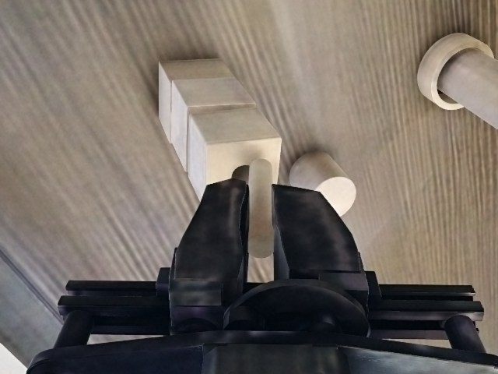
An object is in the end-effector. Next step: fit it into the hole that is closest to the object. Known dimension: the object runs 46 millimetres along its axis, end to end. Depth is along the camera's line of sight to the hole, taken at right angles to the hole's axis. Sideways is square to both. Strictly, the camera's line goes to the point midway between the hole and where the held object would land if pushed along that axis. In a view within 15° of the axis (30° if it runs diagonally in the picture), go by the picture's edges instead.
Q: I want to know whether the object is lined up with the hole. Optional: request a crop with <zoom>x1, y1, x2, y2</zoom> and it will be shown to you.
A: <zoom>200, 100, 330, 230</zoom>
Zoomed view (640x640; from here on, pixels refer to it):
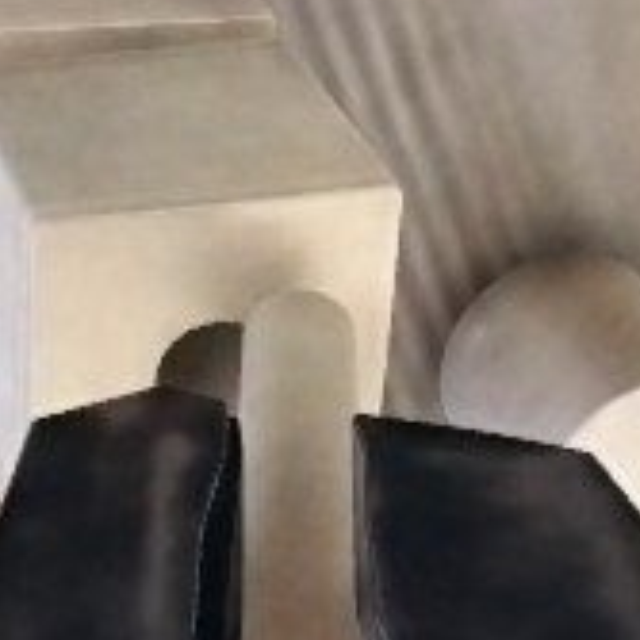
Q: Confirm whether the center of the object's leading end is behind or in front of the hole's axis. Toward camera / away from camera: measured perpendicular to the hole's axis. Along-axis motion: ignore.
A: in front
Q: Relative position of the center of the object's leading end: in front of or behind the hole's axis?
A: in front
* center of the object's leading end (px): (300, 337)
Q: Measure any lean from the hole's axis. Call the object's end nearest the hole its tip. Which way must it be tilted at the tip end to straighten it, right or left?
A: left
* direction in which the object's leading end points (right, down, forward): [0.02, -0.53, 0.85]
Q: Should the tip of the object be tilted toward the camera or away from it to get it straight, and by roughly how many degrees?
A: Toward the camera, 11°
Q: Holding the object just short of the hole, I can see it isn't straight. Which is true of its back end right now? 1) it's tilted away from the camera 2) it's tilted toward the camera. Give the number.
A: 2
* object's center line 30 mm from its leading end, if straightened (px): (453, 568)
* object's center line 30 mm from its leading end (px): (299, 569)
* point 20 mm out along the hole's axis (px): (302, 520)
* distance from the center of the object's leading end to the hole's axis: 7.6 mm
